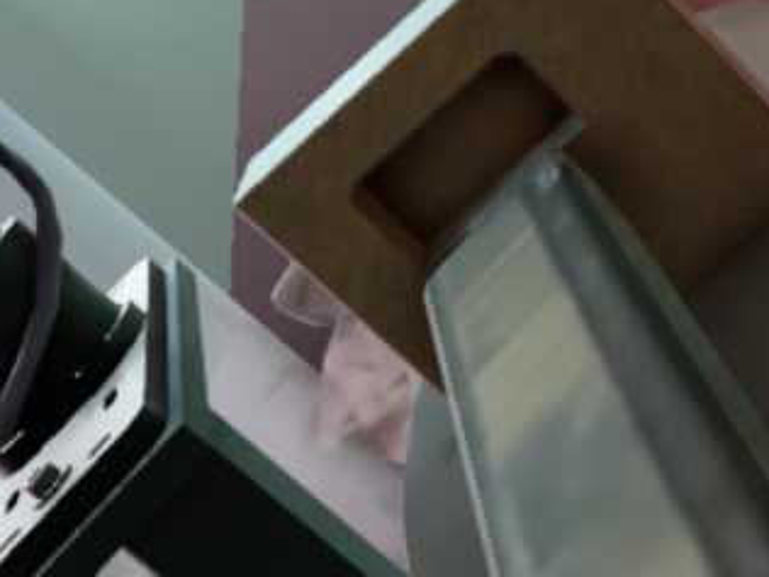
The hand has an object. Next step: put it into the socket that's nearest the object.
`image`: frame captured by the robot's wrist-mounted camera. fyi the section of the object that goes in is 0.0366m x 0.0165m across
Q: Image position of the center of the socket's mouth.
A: (464, 160)
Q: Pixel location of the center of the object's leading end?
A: (516, 243)
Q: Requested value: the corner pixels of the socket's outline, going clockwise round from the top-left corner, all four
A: (339, 197), (507, 43), (588, 123), (422, 274)
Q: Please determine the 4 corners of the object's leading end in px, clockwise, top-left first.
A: (551, 141), (612, 195), (480, 347), (415, 294)
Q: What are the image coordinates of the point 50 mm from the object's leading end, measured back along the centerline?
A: (591, 355)
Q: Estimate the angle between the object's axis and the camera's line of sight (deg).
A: 23.2 degrees
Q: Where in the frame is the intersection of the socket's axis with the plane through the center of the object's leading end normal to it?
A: (464, 169)
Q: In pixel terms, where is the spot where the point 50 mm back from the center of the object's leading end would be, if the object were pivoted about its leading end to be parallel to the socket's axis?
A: (524, 396)
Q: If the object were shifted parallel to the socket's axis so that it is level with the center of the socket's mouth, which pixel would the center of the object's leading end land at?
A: (515, 233)
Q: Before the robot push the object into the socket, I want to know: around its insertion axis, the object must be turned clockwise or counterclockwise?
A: Clockwise
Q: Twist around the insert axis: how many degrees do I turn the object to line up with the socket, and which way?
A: 2.1°, clockwise
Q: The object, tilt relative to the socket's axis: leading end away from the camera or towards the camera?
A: away
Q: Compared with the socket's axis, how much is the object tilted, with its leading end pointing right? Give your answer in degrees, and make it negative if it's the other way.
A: -11.5
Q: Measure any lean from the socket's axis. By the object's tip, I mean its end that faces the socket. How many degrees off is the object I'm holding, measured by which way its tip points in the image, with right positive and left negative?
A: -11.5°
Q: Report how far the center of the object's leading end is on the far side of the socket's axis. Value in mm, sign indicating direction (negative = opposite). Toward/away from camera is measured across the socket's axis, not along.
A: 14.7
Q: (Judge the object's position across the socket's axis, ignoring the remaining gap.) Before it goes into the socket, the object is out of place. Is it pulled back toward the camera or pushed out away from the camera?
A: Pushed out
